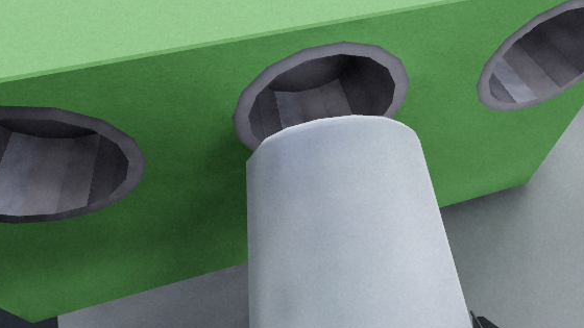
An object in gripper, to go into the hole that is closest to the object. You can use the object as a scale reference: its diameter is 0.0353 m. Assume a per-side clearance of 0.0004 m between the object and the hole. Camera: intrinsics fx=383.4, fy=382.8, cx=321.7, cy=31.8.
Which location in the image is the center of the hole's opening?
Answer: [324, 109]
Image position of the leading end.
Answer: [332, 145]
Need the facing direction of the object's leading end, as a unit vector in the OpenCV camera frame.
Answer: [-0.13, -0.82, 0.56]
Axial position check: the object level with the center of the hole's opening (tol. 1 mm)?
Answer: no
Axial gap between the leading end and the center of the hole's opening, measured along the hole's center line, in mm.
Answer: 13 mm
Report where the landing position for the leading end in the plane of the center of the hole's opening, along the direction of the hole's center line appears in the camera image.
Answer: [317, 99]
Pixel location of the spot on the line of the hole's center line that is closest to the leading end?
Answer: [339, 154]
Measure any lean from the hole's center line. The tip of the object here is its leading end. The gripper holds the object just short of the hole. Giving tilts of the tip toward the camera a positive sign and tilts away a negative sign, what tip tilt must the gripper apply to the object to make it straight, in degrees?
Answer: -12.5°
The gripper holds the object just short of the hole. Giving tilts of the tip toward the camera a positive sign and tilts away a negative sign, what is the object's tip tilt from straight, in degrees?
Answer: +12.5°
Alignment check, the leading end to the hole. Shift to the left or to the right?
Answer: right
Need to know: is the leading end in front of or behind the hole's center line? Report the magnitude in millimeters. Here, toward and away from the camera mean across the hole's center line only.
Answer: in front, 4 mm
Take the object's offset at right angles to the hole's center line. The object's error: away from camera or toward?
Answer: Toward the camera.
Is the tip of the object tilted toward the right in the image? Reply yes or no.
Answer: yes
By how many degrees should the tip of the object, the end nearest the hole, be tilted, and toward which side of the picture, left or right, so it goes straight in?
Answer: 9.2° to the left
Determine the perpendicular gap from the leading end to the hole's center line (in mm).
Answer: 5 mm
